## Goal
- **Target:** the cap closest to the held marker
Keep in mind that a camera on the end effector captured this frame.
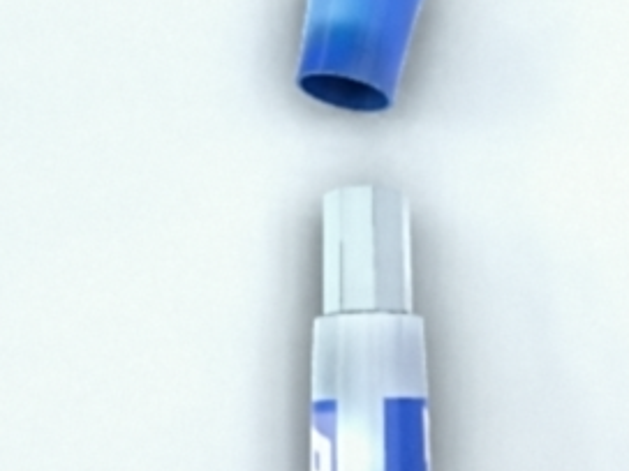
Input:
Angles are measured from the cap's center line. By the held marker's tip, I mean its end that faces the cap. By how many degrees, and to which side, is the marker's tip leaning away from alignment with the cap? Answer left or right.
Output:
12 degrees, left
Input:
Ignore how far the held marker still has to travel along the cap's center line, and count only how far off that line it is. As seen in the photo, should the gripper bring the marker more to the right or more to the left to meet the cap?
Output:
It should bring it more to the left.
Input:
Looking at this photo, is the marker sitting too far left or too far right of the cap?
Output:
It's sitting too far right.
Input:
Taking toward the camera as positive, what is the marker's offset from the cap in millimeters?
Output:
2.8 mm
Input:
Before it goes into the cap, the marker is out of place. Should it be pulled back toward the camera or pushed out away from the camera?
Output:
Pushed out
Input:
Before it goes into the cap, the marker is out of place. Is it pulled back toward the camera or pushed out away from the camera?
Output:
Pulled back
